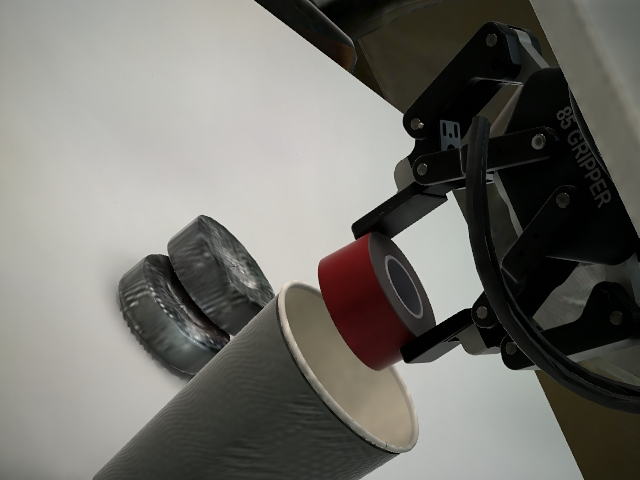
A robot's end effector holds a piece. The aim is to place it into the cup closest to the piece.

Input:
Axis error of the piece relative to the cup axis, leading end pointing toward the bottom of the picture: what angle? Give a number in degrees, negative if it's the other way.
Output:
-10

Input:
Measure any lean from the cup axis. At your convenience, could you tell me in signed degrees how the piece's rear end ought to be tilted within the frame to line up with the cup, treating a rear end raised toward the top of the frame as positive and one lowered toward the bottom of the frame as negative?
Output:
+10°

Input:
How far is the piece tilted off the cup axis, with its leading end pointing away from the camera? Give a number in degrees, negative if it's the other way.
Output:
-1

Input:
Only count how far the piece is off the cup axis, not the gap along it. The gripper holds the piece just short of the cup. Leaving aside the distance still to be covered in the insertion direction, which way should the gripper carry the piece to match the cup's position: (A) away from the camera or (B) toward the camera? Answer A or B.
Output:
A

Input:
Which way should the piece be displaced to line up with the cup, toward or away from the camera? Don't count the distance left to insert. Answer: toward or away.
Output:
away

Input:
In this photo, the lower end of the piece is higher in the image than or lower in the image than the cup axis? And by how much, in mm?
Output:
higher, 16.2 mm

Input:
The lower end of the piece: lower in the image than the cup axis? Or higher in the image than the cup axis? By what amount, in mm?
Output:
higher, 16.2 mm
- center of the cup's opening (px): [349, 365]
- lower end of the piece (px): [352, 313]
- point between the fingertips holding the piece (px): [383, 298]
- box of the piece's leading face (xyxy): [317, 257, 386, 371]
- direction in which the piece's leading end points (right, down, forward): [-0.83, 0.46, 0.31]
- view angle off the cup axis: 70 deg
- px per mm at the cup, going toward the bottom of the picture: 2.4
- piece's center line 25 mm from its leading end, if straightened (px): [396, 278]
